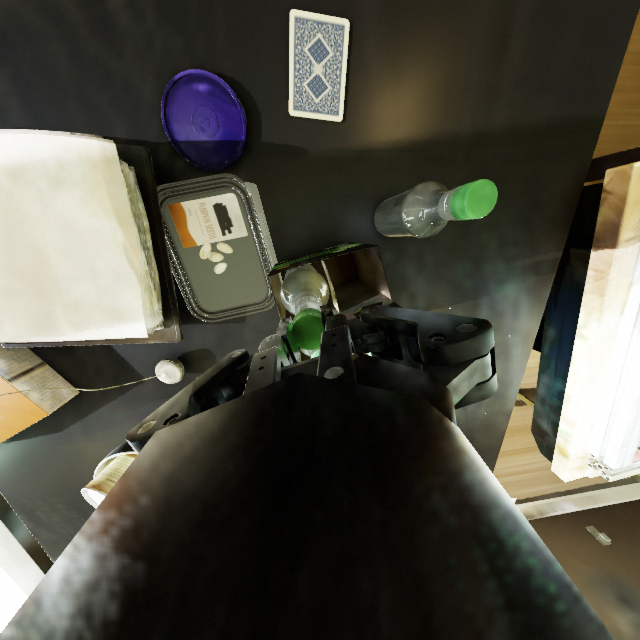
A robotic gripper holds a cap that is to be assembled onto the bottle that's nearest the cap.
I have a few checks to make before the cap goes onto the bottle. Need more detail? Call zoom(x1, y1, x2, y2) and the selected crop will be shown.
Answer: zoom(270, 260, 370, 360)
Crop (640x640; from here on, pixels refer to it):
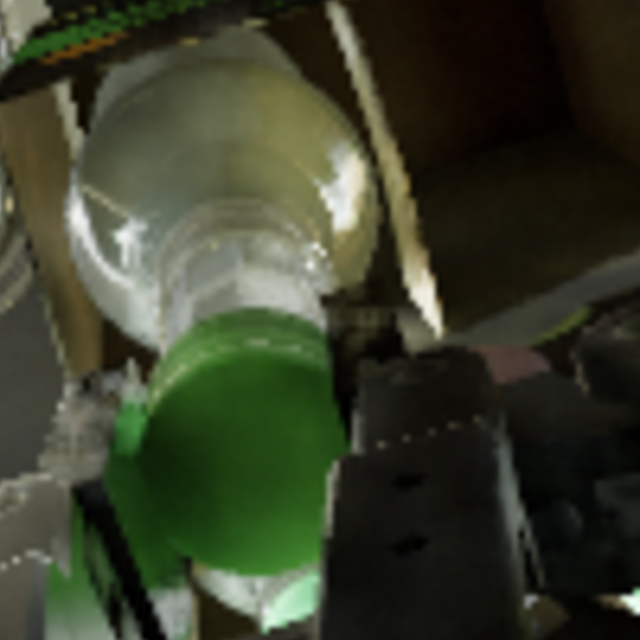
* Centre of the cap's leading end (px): (256, 410)
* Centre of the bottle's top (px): (252, 345)
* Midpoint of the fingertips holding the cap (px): (258, 404)

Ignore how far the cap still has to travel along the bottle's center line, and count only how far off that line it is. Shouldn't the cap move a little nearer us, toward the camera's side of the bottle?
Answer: Yes

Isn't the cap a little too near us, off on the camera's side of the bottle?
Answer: No
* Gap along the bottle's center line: 10.3 mm

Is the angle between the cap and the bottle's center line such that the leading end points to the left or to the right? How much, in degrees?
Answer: 3° right
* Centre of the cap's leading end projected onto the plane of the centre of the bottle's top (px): (250, 380)

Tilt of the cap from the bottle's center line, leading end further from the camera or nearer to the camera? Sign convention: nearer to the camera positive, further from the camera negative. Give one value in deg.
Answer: 0
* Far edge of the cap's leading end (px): (277, 508)
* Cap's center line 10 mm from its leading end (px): (257, 444)
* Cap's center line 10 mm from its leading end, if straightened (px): (262, 443)
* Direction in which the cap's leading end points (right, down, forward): [-0.06, -0.35, 0.94]
